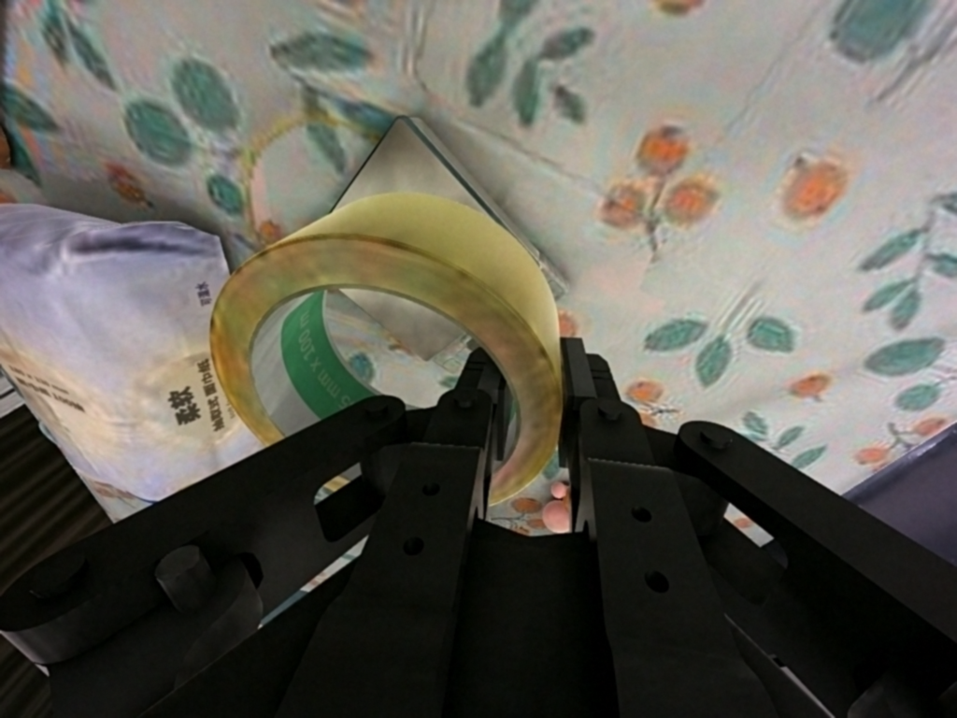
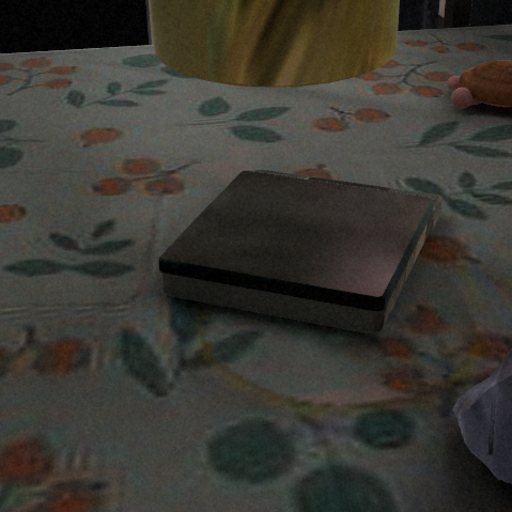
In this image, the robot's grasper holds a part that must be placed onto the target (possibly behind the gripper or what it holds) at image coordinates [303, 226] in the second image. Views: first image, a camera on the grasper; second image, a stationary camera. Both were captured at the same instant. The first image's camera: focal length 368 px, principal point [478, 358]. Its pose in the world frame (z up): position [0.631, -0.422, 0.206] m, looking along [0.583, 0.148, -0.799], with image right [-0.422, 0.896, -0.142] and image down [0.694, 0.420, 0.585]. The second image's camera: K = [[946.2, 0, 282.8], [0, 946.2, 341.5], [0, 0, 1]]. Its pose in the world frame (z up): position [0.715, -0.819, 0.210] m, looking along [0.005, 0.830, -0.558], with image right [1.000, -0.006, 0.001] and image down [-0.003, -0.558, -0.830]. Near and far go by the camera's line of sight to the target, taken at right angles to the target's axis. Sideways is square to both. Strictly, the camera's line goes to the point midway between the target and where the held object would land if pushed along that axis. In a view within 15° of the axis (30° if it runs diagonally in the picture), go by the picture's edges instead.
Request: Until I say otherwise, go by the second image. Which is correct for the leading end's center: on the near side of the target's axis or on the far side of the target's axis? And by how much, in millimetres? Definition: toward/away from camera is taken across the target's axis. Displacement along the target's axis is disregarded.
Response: far side, 20.9 mm
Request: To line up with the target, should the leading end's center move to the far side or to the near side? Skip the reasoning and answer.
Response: near side
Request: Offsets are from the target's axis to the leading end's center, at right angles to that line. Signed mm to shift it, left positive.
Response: -12.5 mm
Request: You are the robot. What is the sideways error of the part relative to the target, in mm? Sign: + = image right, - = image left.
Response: -12.5 mm
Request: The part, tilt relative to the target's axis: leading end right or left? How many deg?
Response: 0°
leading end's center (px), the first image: [423, 334]
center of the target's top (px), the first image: [415, 263]
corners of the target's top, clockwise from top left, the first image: [398, 110], [543, 270], [426, 364], [297, 256]
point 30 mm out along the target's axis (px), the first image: [398, 287]
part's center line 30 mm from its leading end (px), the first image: [397, 384]
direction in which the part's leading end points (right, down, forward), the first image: [0.15, -0.57, 0.80]
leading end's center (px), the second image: [275, 45]
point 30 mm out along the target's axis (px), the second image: [304, 162]
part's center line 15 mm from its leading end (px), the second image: [275, 9]
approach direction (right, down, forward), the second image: [0.00, 0.83, 0.56]
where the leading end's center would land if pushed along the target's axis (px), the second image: [276, 205]
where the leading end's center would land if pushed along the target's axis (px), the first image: [458, 262]
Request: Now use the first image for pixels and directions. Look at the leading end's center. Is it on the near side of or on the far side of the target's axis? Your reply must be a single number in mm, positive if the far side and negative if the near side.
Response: -15.0
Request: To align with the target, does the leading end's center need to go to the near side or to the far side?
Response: far side
